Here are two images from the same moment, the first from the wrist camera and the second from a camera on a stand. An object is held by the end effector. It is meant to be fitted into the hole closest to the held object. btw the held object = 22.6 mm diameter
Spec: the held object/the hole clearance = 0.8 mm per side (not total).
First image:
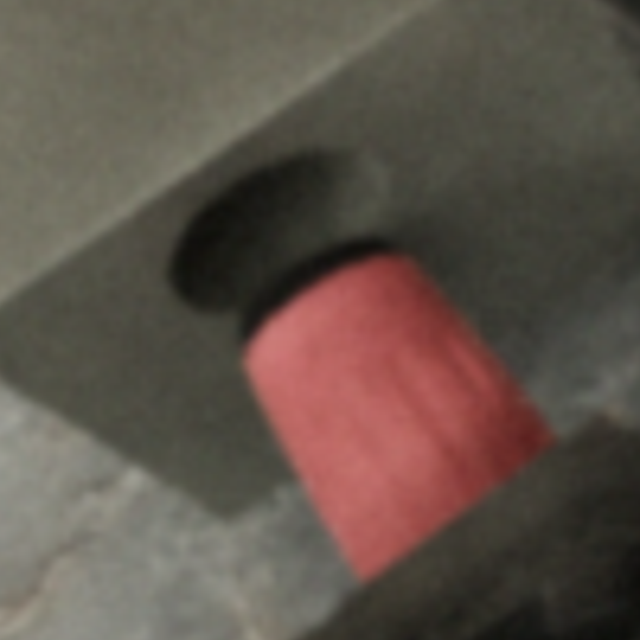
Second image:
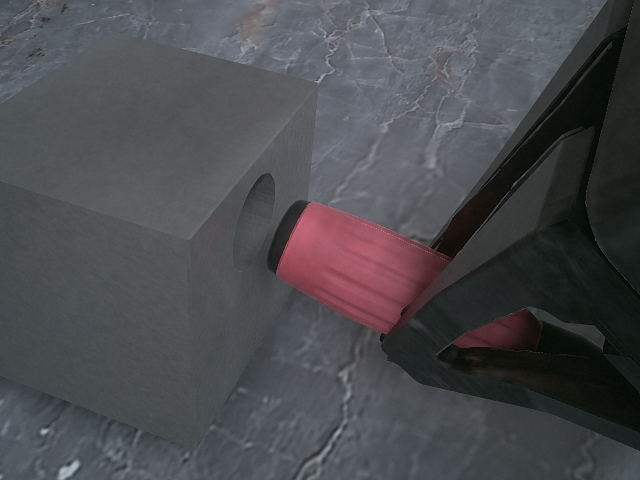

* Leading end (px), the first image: (306, 279)
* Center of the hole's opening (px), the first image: (280, 234)
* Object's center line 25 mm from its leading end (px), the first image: (443, 485)
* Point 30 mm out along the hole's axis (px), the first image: (419, 468)
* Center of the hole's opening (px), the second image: (255, 222)
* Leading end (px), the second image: (277, 231)
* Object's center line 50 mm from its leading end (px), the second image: (474, 323)
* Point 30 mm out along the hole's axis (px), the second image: (376, 259)
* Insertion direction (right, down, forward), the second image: [-0.94, -0.28, 0.21]
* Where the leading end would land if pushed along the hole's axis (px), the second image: (254, 224)
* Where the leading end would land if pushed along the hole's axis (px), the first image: (281, 236)
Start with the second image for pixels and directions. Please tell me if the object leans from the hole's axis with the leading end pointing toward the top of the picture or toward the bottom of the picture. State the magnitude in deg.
Up, 8°
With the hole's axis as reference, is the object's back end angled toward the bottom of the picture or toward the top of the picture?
Down
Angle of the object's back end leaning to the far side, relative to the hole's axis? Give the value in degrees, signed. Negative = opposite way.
8
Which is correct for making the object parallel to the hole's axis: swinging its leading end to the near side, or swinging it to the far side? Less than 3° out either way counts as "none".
Far side
